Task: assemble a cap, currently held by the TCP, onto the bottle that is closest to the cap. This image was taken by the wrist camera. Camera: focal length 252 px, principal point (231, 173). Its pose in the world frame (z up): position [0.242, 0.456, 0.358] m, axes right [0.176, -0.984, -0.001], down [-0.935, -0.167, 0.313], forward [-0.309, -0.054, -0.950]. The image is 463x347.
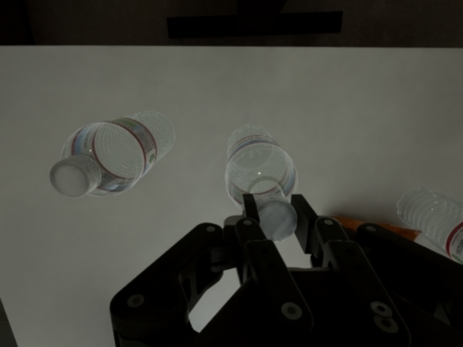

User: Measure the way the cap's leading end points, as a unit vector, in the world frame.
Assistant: [-0.15, -0.01, -0.99]
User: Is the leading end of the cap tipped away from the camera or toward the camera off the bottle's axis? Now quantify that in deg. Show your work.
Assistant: Leading end at (271, 214)
10 mm back along its center line: (274, 219)
If it were straight, that would be at (273, 221)
The difference has a component of 1.9 px toward the camera
At about 1.4 px/mm, that's 1.9 / 1.4 = 1.4 mm
Its back end leans asin(1.4 / 10) = 8° that way, so its leading end points away from the camera
Final answer: Away, 8 degrees
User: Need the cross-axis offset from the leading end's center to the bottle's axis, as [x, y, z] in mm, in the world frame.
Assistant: [3.1, 1.2, 0.0]
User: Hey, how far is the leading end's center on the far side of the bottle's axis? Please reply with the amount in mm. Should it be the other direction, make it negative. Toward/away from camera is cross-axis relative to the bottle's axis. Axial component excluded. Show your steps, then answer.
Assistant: Leading end at (271, 214), bottle at (266, 195)
Gap along the axis ≈ 24.8 mm
Pushed straight on, it lands at (266, 198)
Its miss has a component of 3.9 px away from the camera
Scale that way ≈ 1.2 px/mm
Offset = 3.9 / 1.2 = 3.2 mm
Final answer: 3.2
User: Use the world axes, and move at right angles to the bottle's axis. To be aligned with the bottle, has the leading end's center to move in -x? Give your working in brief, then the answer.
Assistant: Move right ≈ 0.5 mm, along [0.48, -0.87, 0.00]
Move away from the camera ≈ -3.2 mm, along [-0.87, -0.48, 0.00]
x: 0.5 × 0.48 + -3.2 × -0.87 = 3.0 mm
Final answer: No
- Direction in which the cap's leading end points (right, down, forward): [-0.02, -0.17, 0.99]
